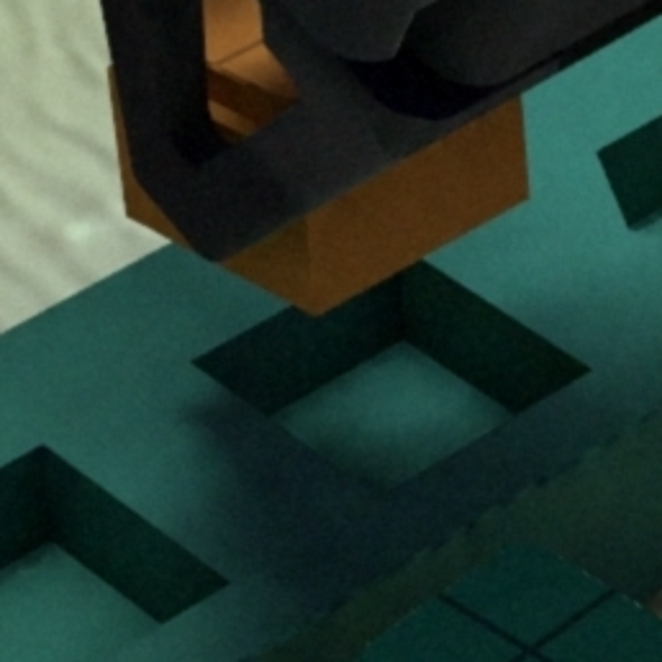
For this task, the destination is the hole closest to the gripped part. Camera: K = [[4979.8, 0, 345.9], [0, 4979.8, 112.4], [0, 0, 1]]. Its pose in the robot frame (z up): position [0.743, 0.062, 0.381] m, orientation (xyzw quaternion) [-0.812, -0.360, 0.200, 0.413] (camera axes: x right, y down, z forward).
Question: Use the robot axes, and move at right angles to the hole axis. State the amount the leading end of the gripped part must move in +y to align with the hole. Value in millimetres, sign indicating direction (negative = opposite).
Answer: 10.5
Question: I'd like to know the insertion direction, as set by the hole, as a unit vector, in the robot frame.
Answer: [0.00, 0.00, -1.00]
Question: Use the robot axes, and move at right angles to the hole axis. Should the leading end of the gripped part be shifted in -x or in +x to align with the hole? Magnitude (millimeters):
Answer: 2.3 mm -x
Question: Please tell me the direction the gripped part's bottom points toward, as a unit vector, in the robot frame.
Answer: [0.11, -0.02, -0.99]
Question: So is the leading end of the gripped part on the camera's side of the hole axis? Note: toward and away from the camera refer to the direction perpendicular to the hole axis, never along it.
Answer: Yes
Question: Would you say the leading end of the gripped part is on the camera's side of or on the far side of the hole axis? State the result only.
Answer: Camera's side
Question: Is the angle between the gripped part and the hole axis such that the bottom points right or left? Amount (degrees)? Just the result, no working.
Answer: 3.4 degrees right
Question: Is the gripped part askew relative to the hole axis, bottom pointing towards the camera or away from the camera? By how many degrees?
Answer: 5.4 degrees towards
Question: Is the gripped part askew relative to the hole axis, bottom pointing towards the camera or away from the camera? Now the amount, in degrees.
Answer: 5.4 degrees towards
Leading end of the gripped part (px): (327, 207)
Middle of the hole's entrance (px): (390, 366)
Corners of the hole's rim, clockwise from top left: (189, 362), (400, 244), (593, 369), (379, 495)
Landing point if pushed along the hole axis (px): (335, 414)
